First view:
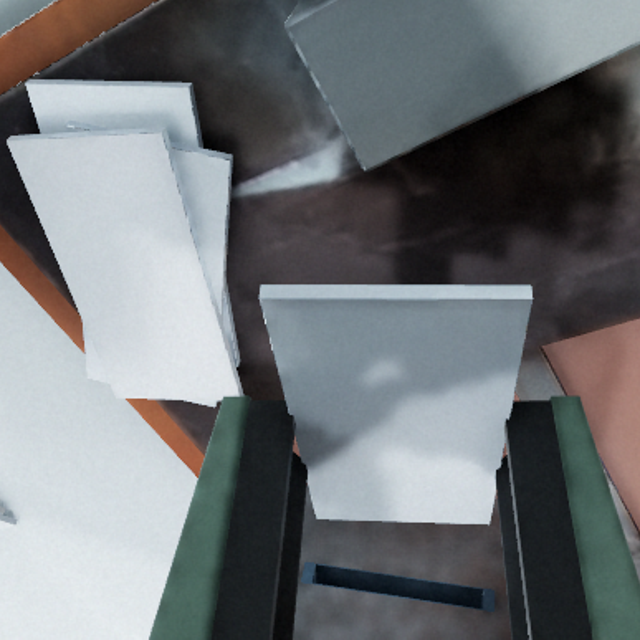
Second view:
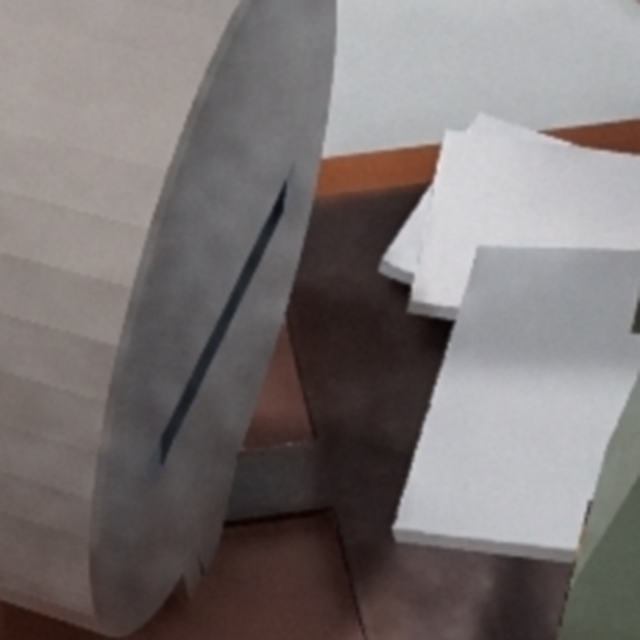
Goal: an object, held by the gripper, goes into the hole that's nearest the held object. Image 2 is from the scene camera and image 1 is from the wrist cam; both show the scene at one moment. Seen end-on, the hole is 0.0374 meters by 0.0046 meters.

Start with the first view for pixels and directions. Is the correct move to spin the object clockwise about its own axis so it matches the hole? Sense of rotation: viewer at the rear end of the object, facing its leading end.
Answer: Yes

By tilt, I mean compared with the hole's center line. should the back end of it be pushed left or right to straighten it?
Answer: right

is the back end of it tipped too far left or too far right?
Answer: left

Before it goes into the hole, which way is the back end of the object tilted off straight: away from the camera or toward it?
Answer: The back end is tilted 15° toward the camera.

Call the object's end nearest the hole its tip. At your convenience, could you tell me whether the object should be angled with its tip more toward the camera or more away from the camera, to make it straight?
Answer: Toward

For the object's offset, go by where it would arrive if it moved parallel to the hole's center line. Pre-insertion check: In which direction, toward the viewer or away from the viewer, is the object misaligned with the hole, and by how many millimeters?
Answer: Away from the viewer, 1.7 mm
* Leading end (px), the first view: (402, 516)
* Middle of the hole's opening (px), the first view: (397, 586)
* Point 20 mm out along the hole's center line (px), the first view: (401, 531)
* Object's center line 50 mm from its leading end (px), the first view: (397, 391)
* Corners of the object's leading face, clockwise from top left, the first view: (318, 508), (488, 513), (489, 524), (317, 519)
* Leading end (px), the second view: (438, 387)
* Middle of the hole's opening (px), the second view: (226, 317)
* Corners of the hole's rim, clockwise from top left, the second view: (287, 177), (283, 210), (160, 469), (160, 439)
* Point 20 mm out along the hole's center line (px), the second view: (416, 369)
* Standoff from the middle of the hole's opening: 22.6 mm
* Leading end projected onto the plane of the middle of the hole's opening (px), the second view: (225, 328)
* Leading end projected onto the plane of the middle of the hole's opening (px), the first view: (397, 579)
